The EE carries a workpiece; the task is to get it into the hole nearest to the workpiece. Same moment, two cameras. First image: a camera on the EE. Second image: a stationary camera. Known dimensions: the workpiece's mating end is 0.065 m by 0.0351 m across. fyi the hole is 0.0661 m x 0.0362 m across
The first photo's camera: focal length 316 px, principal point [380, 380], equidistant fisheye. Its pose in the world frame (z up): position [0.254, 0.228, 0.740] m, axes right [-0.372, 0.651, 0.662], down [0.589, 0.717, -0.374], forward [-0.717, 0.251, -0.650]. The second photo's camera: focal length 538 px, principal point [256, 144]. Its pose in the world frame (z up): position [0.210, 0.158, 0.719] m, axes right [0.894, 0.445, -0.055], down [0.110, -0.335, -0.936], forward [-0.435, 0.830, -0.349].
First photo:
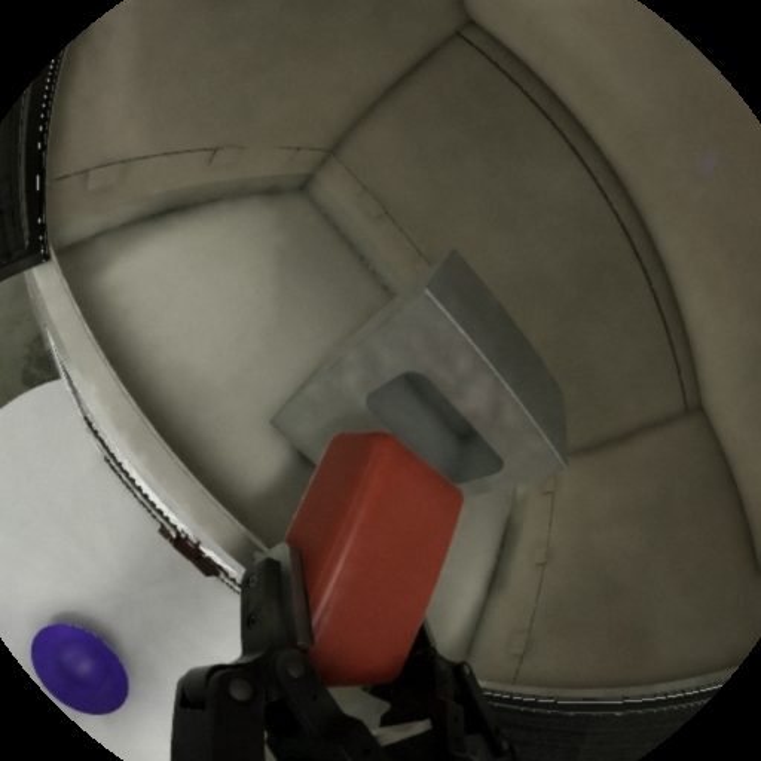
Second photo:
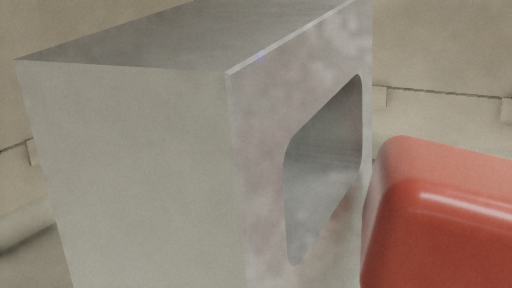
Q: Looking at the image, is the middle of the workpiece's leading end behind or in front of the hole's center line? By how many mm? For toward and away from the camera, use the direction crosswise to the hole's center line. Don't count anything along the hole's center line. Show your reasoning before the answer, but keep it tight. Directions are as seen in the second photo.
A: The second photo: leading end at [369, 205], hole at [330, 160]
The first photo: leading end at [406, 460], hole at [436, 436]
Let g be the gap along the axis, d the offset away from the second photo's camera, and s the offset downward in the second photo
s ≈ 11.2 mm
In the second photo it looks 12.6 mm out along the axis: 0.95 g + 0.3 d - 0.01 s = 12.6
In the first photo it looks -8.6 mm across the axis (right is positive): 0.42 d - 0.91 s = -8.6
Solving: g = 12.2 mm, d = 3.8 mm
So: behind, 3.8 mm

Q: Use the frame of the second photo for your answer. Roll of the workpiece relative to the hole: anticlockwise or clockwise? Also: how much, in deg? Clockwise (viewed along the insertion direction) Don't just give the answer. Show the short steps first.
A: Across its leading end, its midline runs from [357, 249] to [381, 158]
Matched to the hole, that would run from [358, 244] to [381, 162]
So it's rolled about 13° clockwise
So: clockwise, 13 deg

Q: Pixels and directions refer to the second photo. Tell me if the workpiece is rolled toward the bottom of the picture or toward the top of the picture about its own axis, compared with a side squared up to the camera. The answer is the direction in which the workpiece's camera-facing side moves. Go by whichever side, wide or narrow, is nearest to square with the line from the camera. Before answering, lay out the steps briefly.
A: Across its leading end, its midline runs from [357, 249] to [381, 158]
Square to the camera, that would run from [358, 253] to [381, 157]
So it's rolled about 18° toward the bottom of the picture
So: down

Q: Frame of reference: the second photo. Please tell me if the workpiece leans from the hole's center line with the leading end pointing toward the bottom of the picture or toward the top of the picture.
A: up

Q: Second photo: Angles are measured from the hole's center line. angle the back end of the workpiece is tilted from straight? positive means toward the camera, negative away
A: -17°

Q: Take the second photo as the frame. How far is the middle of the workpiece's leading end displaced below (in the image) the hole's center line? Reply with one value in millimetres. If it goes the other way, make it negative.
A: 11.2

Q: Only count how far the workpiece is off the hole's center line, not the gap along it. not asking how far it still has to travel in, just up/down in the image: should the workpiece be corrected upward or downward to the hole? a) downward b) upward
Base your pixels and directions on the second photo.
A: b
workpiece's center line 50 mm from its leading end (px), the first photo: [364, 569]
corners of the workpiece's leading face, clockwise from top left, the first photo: [340, 427], [389, 426], [464, 487], [417, 483]
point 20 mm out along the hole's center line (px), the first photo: [423, 471]
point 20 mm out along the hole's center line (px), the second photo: [400, 169]
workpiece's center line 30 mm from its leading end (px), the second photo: [477, 232]
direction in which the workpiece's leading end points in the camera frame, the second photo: [-0.96, -0.23, 0.15]
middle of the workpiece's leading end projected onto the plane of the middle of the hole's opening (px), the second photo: [329, 198]
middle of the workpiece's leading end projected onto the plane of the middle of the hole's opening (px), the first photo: [414, 441]
